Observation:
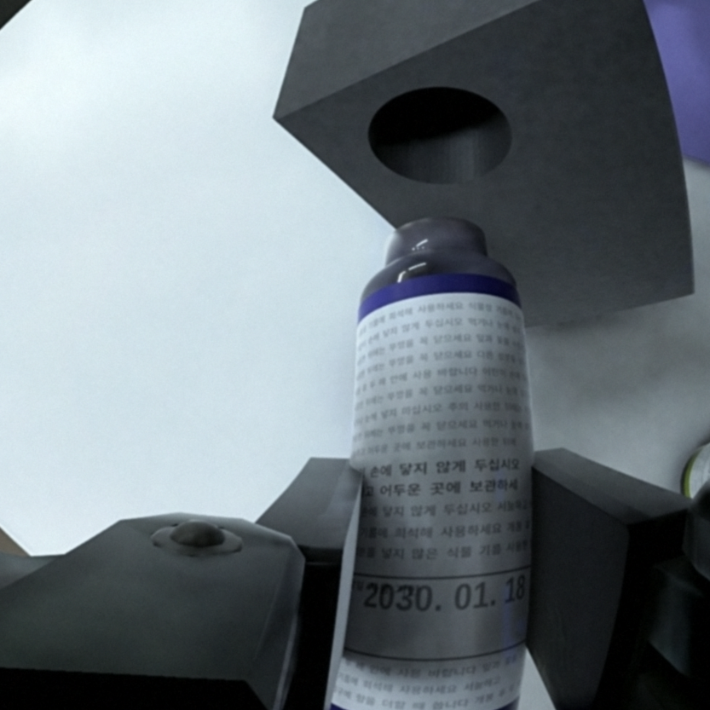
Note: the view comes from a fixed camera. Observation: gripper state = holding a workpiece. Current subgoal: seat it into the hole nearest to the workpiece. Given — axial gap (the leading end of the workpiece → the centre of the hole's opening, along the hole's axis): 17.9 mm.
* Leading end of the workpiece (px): [434, 246]
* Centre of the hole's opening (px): [440, 140]
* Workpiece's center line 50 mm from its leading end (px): [434, 595]
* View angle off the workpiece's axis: 59°
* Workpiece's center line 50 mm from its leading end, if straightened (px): [379, 590]
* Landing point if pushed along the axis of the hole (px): [438, 155]
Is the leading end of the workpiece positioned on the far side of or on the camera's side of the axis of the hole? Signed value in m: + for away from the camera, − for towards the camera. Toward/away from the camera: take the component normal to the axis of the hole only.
0.004
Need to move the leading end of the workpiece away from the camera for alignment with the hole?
No
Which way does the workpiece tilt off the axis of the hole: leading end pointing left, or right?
Left
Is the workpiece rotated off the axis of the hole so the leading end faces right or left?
Left
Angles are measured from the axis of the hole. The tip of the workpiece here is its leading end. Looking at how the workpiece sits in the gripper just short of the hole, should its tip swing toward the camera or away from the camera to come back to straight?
Its tip should swing 2° toward the camera.
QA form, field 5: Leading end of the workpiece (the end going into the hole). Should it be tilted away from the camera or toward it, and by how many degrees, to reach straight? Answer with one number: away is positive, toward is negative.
-2°
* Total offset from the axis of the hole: 0.004 m
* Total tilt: 8°
